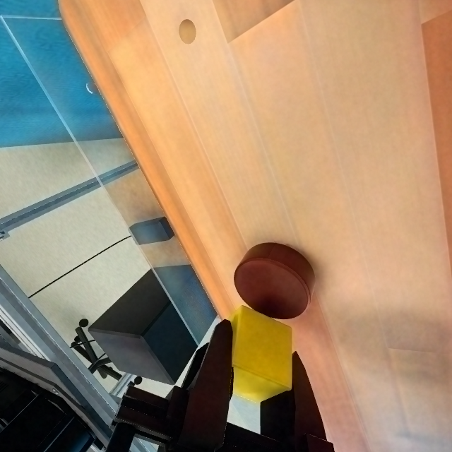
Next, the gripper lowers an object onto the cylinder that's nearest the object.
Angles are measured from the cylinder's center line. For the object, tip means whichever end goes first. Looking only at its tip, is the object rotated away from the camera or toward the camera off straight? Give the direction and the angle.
Toward the camera, 4°

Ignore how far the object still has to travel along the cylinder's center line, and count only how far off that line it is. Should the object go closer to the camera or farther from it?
Closer

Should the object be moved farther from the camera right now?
No

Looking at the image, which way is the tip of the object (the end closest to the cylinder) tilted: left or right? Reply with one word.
left

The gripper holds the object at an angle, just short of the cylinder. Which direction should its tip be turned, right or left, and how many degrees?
Right, 15 degrees

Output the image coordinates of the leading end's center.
x=253, y=326

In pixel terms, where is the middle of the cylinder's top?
x=268, y=291

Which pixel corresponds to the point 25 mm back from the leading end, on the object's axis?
x=247, y=376

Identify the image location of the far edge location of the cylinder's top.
x=258, y=314

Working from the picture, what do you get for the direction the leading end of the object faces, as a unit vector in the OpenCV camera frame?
[0.19, -0.63, 0.76]

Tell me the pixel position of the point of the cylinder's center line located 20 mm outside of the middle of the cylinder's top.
x=255, y=320

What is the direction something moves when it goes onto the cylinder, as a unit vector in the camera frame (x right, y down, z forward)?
[0.43, -0.49, 0.75]

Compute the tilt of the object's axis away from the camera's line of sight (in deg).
60°

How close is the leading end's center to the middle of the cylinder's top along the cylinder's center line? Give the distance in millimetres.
11.8 mm

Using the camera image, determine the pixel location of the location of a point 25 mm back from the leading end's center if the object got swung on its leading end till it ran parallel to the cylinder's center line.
x=234, y=369

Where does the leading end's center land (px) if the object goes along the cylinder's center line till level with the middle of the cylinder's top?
x=261, y=310
